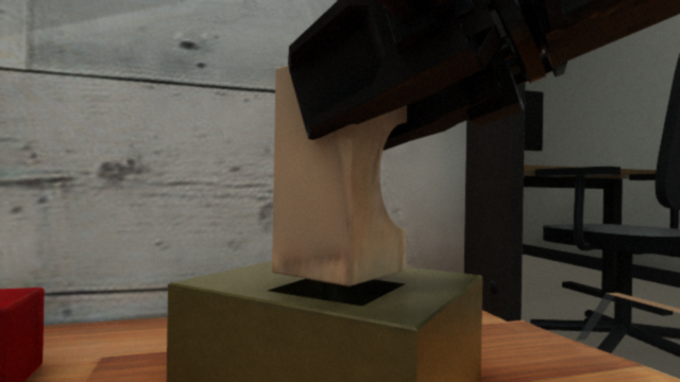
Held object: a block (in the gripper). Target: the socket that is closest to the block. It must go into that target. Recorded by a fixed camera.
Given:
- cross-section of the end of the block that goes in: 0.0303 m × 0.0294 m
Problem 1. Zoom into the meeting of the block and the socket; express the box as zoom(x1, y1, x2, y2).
zoom(190, 80, 440, 330)
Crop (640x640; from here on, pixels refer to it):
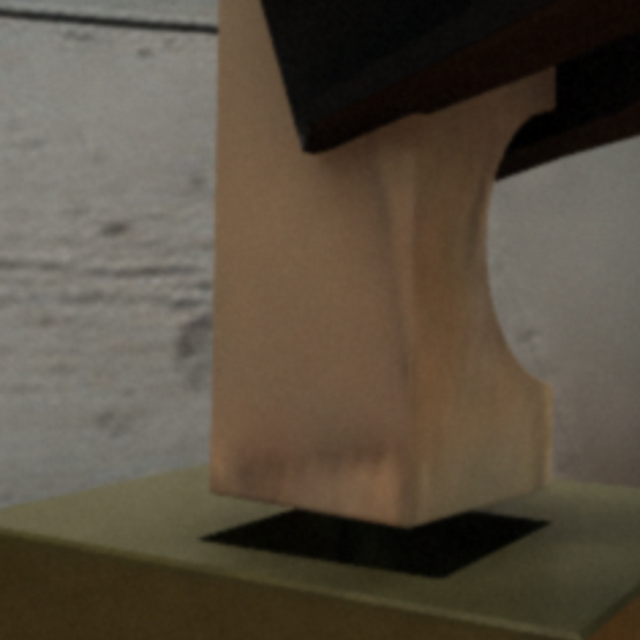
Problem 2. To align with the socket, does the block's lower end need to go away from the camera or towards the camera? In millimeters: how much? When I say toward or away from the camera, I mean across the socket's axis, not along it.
towards, 0.1 mm
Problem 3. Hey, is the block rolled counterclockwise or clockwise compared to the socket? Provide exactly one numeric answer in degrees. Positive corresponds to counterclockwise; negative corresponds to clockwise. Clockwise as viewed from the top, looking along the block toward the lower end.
-9
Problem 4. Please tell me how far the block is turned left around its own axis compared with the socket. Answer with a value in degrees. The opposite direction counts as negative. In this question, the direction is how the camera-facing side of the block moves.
9
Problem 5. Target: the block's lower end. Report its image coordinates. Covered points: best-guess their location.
(384, 492)
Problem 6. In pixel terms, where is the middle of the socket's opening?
(382, 530)
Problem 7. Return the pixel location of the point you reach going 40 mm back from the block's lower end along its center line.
(387, 162)
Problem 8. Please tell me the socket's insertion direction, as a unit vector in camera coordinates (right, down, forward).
[-0.02, 1.00, 0.00]
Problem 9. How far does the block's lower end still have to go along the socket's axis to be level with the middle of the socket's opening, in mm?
4.6 mm
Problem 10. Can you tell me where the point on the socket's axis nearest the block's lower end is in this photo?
(383, 492)
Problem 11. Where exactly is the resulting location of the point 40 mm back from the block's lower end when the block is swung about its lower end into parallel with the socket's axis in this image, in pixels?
(389, 162)
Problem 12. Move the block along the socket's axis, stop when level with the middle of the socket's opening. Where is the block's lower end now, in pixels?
(383, 530)
